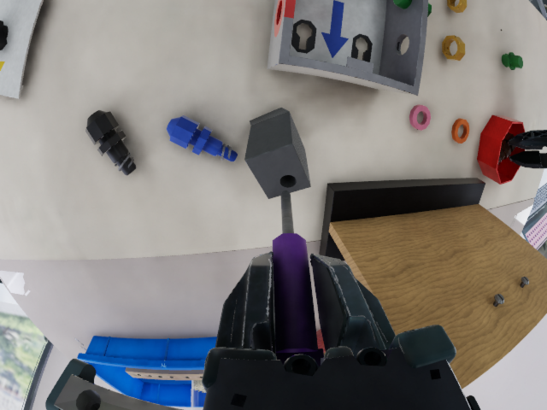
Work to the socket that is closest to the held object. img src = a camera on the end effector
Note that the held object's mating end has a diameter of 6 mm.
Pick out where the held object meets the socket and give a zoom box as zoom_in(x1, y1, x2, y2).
zoom_in(240, 150, 340, 250)
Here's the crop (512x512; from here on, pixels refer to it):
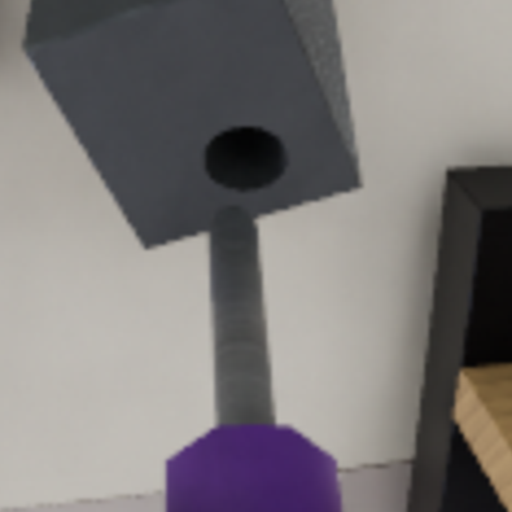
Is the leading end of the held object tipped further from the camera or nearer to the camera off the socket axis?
further
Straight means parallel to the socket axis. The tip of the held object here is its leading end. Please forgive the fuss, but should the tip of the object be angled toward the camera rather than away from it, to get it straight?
Yes
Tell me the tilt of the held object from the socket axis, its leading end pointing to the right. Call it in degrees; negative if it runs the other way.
-1.4
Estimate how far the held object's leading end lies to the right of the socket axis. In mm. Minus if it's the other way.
-2.0
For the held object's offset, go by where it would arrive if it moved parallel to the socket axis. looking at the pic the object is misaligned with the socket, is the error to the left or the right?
to the left
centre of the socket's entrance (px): [245, 159]
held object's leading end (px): [231, 215]
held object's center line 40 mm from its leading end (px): [248, 465]
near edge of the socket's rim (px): [244, 126]
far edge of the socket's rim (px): [246, 190]
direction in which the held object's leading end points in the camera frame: [0.00, -0.64, 0.77]
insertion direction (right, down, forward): [0.01, -0.72, 0.69]
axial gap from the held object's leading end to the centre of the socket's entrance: 10.2 mm
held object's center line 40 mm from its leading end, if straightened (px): [239, 493]
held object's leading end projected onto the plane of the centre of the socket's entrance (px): [229, 160]
